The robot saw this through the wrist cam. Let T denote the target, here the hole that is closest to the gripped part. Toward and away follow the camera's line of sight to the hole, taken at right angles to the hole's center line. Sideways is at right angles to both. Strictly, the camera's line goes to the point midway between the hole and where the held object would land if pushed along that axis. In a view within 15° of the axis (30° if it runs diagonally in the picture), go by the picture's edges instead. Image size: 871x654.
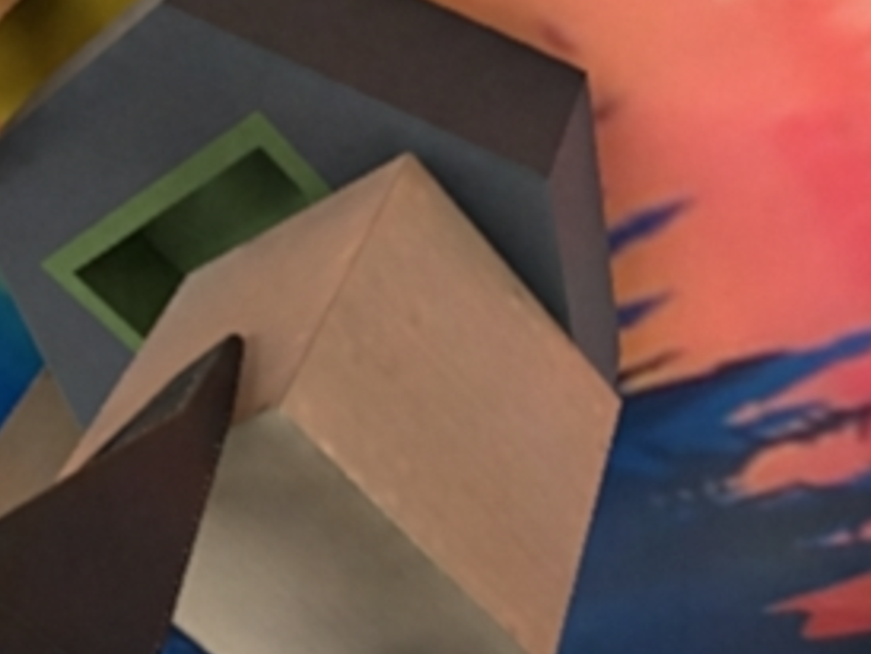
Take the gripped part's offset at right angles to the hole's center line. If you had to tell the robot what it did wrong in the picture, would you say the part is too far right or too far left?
I'd say it's too far right.
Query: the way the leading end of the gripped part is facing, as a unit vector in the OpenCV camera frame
[0.31, -0.68, 0.67]
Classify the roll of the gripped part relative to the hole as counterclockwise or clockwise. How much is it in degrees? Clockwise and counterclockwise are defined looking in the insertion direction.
1° clockwise
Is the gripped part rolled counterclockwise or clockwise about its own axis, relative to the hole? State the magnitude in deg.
1° clockwise
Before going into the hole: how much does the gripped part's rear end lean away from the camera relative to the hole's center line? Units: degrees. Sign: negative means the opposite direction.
1
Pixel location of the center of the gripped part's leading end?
(399,335)
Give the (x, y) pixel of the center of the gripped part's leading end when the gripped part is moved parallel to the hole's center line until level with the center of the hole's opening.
(403,327)
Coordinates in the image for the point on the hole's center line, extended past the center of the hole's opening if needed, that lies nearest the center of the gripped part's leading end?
(267,334)
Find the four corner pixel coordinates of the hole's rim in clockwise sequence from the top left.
(70,272), (260,144), (484,384), (281,469)
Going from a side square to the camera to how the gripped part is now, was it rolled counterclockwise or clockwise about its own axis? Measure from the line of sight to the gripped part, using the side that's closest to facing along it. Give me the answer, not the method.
clockwise
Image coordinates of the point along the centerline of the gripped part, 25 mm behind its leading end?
(355,434)
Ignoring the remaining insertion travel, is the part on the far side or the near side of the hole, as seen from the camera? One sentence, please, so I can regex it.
It is on the near side.
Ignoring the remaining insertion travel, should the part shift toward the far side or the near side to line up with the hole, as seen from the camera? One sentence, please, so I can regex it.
It should shift toward the far side.
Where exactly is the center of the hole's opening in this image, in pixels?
(272,326)
